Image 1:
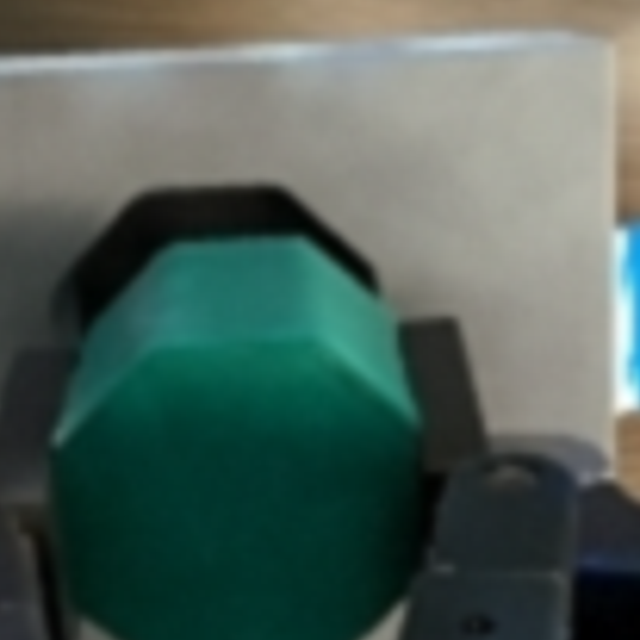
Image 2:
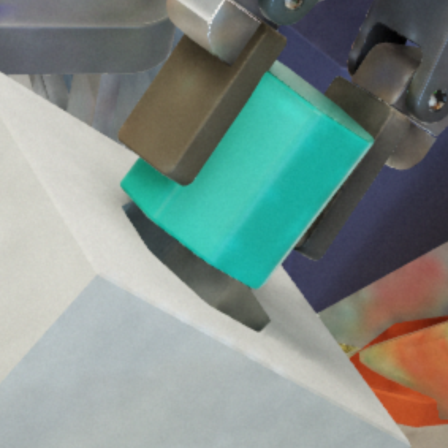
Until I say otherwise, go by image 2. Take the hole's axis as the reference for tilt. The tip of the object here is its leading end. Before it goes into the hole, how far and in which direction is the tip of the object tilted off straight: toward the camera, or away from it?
4.2° toward the camera

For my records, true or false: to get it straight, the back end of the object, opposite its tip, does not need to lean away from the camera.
True

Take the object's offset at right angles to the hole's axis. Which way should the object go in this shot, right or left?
It should go right.

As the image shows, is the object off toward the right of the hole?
No

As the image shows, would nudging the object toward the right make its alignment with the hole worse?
No

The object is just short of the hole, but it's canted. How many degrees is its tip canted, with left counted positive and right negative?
-4.9°

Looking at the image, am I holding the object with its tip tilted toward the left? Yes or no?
No
